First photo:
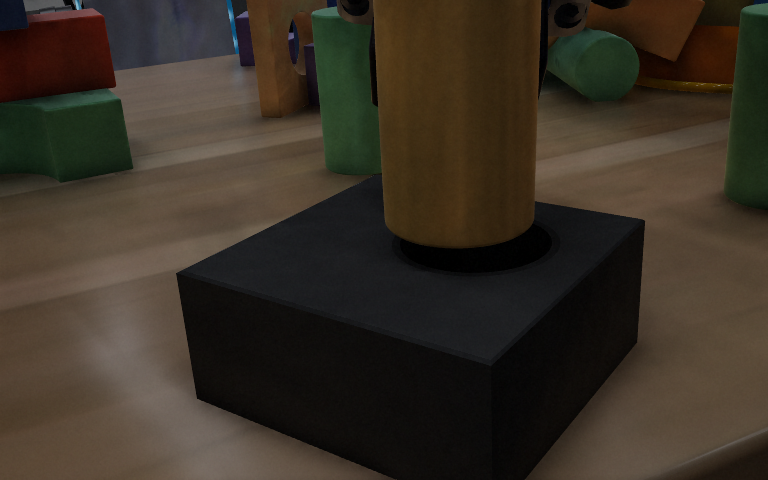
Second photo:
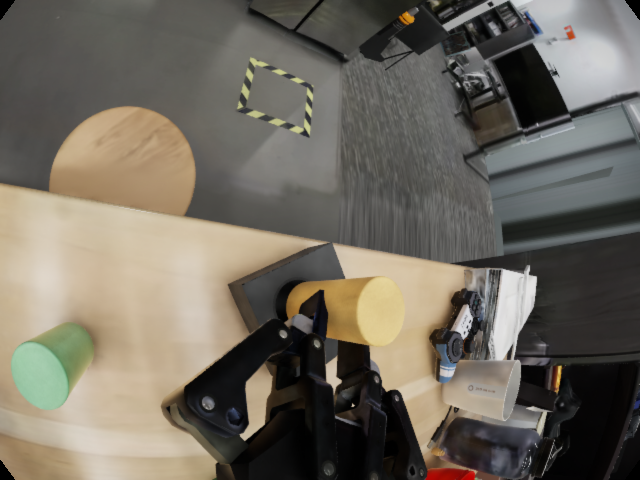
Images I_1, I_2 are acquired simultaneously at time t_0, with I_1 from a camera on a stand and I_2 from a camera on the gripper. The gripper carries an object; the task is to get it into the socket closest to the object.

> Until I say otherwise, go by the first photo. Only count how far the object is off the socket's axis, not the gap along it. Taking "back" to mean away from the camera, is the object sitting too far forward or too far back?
too far forward
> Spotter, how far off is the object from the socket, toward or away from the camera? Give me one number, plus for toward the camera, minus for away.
+1.5 mm
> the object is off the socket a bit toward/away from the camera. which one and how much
toward, 1.5 mm
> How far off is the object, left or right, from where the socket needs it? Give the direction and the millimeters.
4.0 mm left
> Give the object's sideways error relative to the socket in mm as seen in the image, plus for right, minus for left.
-4.0 mm
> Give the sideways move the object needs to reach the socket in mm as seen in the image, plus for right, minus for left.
+4.0 mm
